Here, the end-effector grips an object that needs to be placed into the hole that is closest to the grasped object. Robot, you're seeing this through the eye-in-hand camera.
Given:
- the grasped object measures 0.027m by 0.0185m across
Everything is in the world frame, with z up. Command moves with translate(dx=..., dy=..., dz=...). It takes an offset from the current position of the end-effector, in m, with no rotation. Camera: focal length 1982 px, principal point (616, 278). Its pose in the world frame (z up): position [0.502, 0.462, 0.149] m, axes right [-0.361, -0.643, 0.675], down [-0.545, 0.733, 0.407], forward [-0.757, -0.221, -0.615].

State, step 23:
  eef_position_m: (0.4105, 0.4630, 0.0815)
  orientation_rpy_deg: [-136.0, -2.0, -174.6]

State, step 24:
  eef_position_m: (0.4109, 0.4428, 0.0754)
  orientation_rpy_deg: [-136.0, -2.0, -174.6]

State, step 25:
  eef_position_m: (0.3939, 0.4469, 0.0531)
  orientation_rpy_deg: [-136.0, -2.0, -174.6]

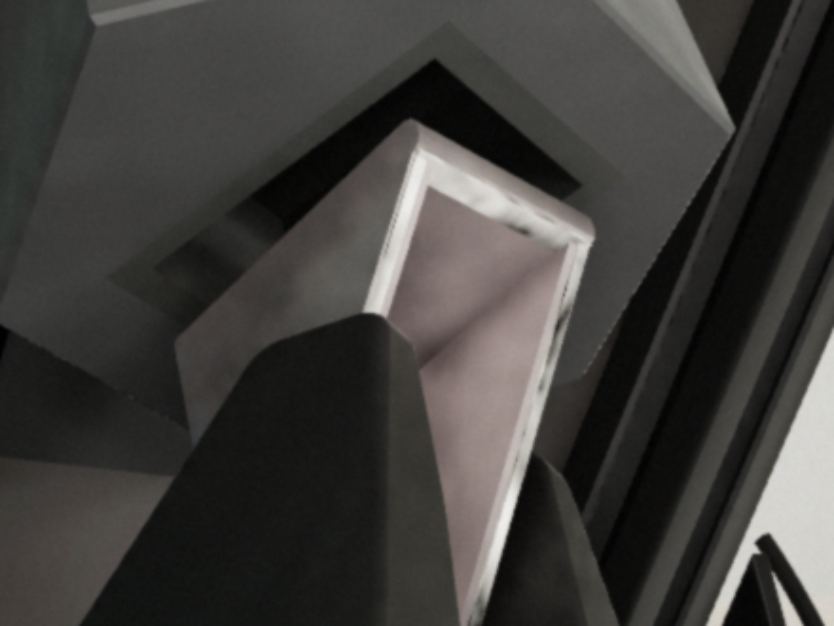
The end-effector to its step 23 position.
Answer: translate(dx=0.0166, dy=0.0161, dz=0.0284)
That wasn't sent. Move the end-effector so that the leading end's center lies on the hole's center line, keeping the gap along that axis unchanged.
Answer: translate(dx=0.0000, dy=-0.0002, dz=0.0001)
